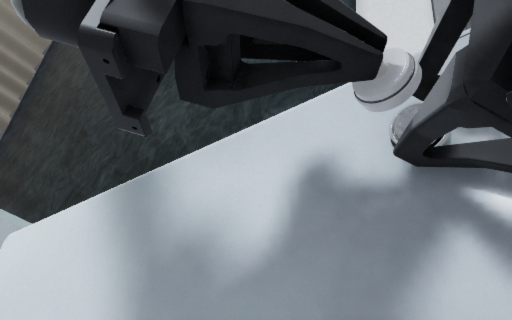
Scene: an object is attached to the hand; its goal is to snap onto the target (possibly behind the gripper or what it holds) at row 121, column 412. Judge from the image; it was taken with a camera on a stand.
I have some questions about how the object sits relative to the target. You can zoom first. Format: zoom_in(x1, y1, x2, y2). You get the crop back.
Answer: zoom_in(330, 30, 450, 150)
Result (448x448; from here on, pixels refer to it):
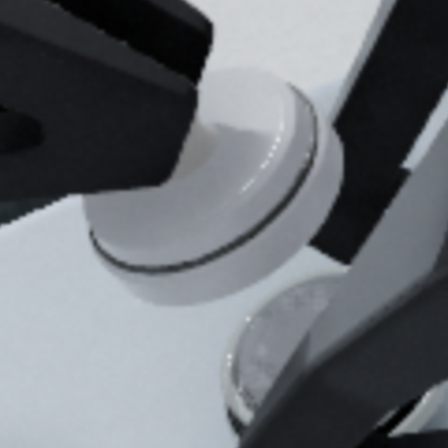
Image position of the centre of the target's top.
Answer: x=309, y=342
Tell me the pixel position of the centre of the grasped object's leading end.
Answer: x=222, y=206
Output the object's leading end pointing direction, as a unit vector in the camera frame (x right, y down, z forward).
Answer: [0.61, 0.53, 0.59]
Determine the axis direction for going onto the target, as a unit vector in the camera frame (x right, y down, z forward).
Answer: [0.63, 0.50, 0.59]
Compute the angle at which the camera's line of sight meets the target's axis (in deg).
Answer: 44°
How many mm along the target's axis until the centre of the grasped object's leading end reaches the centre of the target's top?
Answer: 26 mm
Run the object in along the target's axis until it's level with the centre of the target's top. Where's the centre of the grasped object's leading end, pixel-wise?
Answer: x=317, y=329
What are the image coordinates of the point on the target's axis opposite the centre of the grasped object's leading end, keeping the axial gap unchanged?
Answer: x=213, y=220
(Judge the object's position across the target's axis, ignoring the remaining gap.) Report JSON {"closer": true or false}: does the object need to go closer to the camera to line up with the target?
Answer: {"closer": true}
